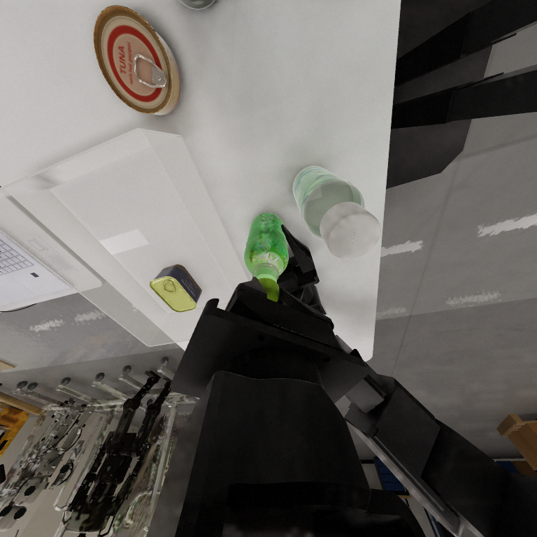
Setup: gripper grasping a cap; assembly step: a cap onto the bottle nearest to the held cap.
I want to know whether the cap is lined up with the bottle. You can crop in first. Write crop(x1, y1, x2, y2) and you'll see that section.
crop(210, 240, 310, 340)
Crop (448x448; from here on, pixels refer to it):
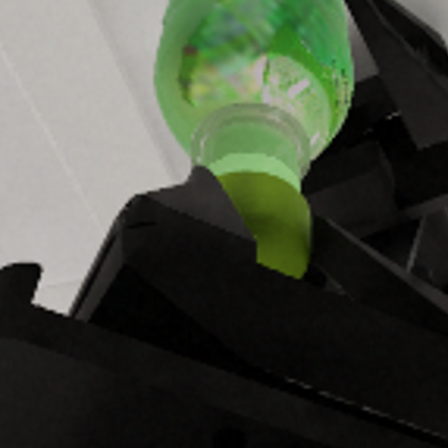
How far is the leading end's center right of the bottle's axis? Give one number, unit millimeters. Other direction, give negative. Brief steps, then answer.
Leading end at (248, 218), bottle at (248, 192)
Gap along the axis ≈ 7.2 mm
Pushed straight on, it lands at (249, 198)
Its miss has a component of 1.3 px right
Scale that way ≈ 3.97 px/mm
Offset = 1.3 / 3.97 = 0.3 mm
Answer: +0.3
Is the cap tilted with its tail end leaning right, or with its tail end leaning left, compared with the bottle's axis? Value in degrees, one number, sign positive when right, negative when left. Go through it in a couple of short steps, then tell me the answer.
Leading end at (248, 218)
10 mm back along its center line: (246, 247)
If it were straight, that would be at (247, 247)
The difference has a component of 0.5 px left
At about 4.26 px/mm, that's 0.5 / 4.26 = 0.1 mm
Its tail end leans asin(0.1 / 10) = 1° that way, so its leading end points right
Answer: -1
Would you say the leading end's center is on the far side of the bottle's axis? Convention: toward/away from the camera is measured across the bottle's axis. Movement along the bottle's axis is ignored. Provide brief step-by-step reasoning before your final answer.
Leading end at (248, 218), bottle at (248, 192)
Gap along the axis ≈ 7.2 mm
Pushed straight on, it lands at (249, 198)
Its miss has a component of 6.1 px away from the camera
Scale that way ≈ 2.99 px/mm
Offset = 6.1 / 2.99 = 2.0 mm
Answer: yes
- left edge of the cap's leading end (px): (187, 214)
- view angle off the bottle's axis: 41°
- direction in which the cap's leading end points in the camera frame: [0.03, -0.59, 0.81]
